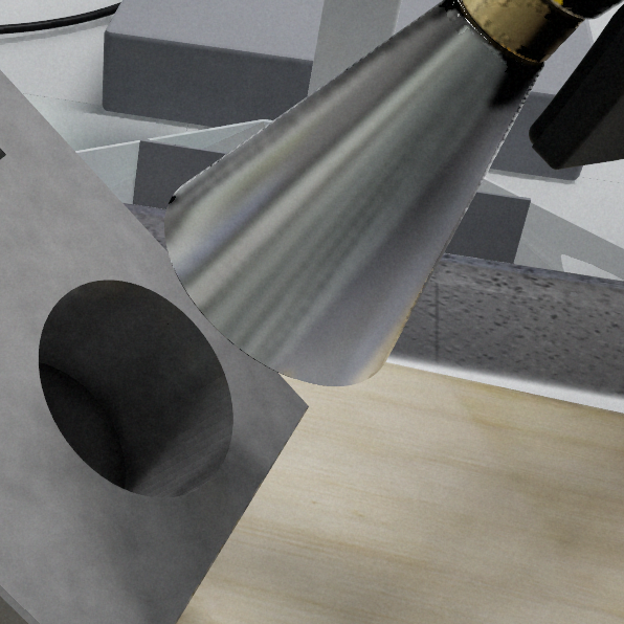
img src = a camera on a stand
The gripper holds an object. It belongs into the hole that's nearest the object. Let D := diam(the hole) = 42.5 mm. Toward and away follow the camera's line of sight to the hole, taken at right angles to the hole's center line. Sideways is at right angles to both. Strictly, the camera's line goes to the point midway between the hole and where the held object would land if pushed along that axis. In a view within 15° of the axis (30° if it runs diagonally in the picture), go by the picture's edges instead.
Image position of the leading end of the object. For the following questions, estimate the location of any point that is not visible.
(281, 275)

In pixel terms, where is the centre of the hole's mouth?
(141, 385)

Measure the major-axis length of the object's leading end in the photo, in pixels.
270 px

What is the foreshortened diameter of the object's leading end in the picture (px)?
155 px

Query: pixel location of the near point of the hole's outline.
(64, 438)

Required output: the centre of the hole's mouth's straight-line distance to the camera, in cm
19.0 cm

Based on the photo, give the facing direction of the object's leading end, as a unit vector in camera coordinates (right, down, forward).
[-0.46, 0.54, 0.70]

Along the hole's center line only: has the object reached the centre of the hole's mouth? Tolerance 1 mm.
no

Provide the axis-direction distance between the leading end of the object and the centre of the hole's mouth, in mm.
39.1 mm

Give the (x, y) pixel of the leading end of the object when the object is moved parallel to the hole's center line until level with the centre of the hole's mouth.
(139, 374)

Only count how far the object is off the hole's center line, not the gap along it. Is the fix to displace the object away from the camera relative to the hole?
No

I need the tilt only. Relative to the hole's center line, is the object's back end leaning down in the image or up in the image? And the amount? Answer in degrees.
up, 11.6°

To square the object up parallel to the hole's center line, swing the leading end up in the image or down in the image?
up
